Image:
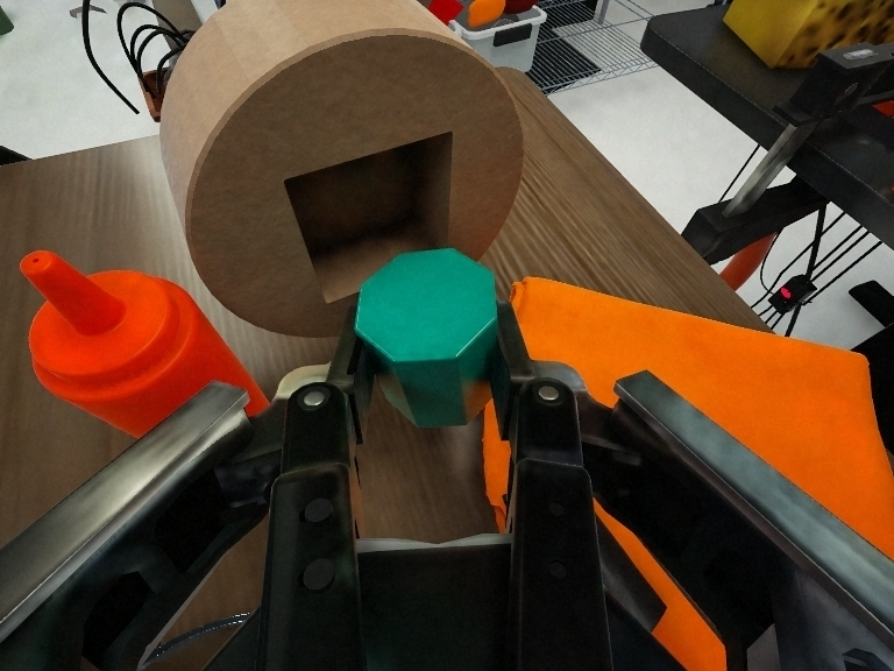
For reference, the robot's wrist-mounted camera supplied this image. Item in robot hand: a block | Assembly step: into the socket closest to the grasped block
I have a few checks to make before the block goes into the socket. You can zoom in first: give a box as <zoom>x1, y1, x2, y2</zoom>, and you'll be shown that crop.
<zoom>280, 50, 700, 470</zoom>
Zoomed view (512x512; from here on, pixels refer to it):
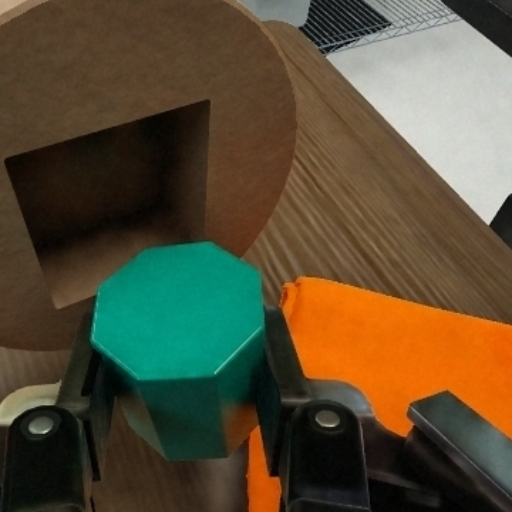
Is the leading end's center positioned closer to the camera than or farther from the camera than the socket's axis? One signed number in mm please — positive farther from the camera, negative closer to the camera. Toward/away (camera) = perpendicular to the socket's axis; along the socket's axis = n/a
+30.2
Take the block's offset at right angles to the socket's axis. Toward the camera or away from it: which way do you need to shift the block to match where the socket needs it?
Toward
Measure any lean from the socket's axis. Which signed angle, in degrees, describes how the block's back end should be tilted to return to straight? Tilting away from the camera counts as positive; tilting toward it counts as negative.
+13°
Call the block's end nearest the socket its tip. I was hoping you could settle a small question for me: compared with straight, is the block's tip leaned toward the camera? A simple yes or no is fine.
No
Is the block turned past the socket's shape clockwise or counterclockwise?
counterclockwise
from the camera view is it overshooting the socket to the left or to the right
to the right
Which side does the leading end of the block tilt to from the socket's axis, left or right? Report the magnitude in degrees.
right, 23°
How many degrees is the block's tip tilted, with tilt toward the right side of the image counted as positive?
23°
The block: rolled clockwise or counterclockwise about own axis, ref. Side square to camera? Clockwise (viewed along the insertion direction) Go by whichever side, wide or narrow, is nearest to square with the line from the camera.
counterclockwise
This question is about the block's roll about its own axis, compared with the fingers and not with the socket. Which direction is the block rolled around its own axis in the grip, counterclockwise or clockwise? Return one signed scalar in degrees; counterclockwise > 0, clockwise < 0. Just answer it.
+7
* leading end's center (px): x=188, y=298
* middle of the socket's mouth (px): x=124, y=216
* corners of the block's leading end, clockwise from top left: x=139, y=247, x=216, y=239, x=226, y=339, x=166, y=345
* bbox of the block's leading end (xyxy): [139, 239, 226, 345]
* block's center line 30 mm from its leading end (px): x=191, y=395
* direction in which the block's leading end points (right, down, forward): [-0.04, -0.81, 0.58]
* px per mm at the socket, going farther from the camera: 3.2
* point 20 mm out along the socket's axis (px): x=164, y=277
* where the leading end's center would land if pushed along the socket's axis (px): x=174, y=278
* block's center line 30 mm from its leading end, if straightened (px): x=246, y=386
